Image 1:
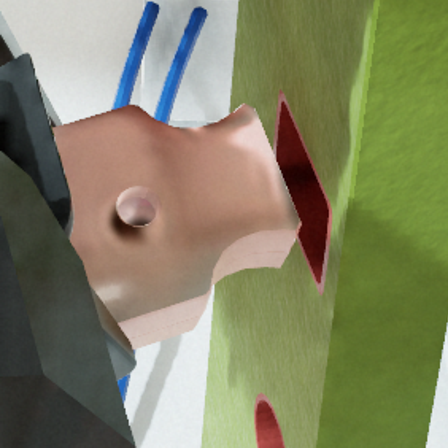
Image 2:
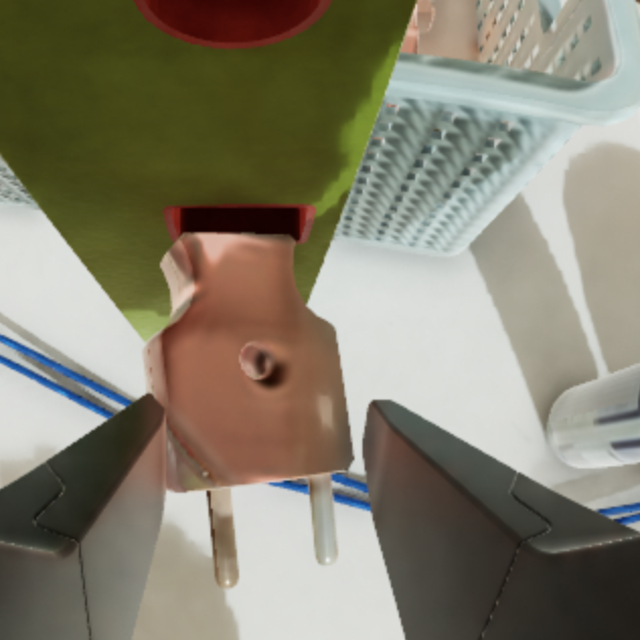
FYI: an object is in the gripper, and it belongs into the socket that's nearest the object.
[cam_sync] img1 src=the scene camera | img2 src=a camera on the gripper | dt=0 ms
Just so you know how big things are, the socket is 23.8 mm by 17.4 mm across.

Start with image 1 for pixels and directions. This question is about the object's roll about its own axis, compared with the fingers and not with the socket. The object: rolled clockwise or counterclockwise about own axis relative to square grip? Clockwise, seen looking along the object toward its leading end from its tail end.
Clockwise
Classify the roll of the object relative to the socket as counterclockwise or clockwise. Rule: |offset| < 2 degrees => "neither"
Clockwise
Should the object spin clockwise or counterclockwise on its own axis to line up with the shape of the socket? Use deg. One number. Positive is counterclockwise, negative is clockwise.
20
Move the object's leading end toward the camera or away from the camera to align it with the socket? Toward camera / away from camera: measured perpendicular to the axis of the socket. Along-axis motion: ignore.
Toward
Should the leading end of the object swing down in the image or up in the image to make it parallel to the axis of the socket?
Down
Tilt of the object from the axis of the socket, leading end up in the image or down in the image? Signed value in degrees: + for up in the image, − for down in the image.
5
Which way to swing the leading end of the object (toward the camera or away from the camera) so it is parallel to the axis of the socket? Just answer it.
Toward
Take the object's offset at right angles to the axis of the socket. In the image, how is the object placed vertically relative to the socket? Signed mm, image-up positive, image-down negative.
+2.0 mm
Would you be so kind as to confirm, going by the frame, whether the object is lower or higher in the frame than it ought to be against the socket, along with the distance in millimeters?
Higher, 2.0 mm
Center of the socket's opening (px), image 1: [300, 192]
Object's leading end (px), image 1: [271, 183]
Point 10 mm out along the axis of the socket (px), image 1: [235, 203]
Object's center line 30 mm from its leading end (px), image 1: [80, 234]
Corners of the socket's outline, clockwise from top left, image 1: [281, 94], [330, 209], [320, 289], [273, 175]
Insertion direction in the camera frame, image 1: [0.93, -0.17, 0.32]
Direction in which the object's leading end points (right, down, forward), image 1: [0.88, -0.25, 0.39]
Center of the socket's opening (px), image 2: [239, 226]
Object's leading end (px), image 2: [225, 244]
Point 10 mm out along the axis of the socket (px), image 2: [239, 278]
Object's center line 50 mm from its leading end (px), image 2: [259, 527]
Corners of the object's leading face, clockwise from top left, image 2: [176, 227], [297, 229], [265, 259], [156, 259]
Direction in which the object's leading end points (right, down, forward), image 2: [-0.11, -0.96, 0.26]
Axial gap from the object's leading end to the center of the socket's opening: 3.7 mm
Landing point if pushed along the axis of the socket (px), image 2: [225, 226]
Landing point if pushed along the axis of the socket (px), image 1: [295, 179]
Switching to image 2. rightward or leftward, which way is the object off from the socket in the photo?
leftward
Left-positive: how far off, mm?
2.6 mm
